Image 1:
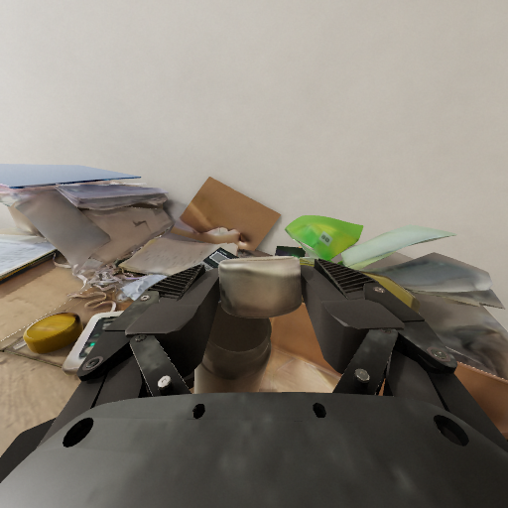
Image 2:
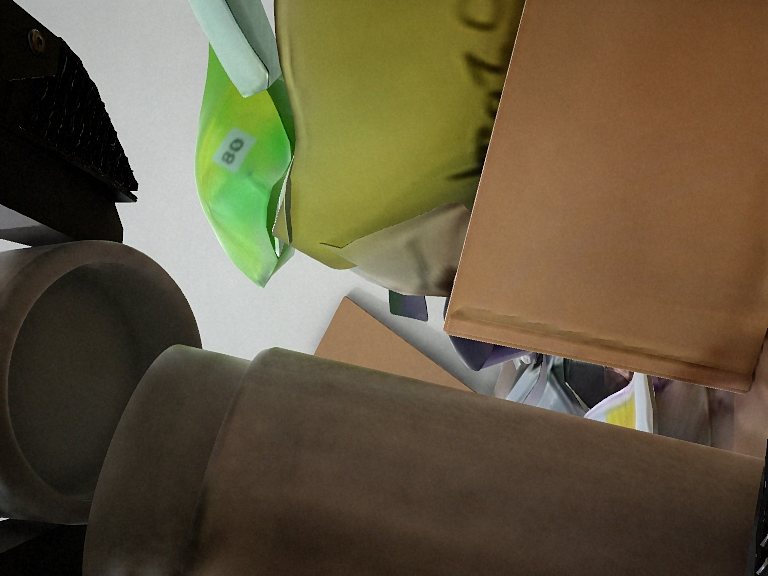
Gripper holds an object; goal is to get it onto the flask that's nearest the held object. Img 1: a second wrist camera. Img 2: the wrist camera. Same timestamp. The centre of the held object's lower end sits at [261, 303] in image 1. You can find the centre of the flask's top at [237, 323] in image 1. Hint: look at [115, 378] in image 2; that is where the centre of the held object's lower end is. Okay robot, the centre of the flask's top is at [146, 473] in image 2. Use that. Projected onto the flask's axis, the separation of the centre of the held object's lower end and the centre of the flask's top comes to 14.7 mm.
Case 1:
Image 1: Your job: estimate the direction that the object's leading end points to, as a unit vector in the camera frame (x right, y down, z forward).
[0.05, 1.00, 0.02]
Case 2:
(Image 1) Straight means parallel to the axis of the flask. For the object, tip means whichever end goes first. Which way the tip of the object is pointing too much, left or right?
It points too much to the right.
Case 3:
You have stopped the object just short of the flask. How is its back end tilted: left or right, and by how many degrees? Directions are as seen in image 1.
Left, 14°
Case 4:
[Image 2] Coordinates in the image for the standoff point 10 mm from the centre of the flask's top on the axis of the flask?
[100, 462]
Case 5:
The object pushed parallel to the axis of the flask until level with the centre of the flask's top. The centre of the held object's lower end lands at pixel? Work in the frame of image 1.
[258, 317]
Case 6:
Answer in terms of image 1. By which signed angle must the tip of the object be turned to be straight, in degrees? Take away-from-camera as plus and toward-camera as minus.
+24°
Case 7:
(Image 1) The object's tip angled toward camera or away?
toward
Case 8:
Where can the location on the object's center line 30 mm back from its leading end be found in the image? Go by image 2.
[23, 378]
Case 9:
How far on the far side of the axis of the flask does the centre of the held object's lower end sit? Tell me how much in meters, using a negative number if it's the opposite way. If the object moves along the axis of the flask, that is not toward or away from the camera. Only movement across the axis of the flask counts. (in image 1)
0.0103
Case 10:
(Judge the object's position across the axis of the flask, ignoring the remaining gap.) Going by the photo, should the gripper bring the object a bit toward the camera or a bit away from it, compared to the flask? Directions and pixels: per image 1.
A bit toward the camera, 10.3 mm.
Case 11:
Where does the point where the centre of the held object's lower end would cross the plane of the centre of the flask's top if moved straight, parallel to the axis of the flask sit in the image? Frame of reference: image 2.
[179, 392]
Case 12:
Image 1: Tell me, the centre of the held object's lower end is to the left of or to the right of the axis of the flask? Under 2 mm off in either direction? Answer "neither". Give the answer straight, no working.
Right
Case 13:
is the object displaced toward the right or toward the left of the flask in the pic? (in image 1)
toward the right
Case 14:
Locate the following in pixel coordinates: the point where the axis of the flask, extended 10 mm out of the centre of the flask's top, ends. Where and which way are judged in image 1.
[238, 313]
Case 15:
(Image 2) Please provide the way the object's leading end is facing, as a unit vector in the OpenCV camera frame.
[0.90, -0.06, -0.43]
